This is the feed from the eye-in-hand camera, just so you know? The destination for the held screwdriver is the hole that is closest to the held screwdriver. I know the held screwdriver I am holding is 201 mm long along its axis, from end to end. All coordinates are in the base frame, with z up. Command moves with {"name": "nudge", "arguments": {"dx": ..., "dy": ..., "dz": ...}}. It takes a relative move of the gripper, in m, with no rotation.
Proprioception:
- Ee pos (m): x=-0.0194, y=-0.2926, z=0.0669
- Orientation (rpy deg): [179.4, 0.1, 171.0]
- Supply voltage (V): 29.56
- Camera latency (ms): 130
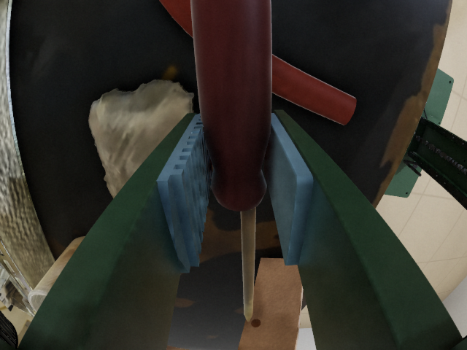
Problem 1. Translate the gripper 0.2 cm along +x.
{"name": "nudge", "arguments": {"dx": 0.0020, "dy": 0.0000, "dz": 0.0000}}
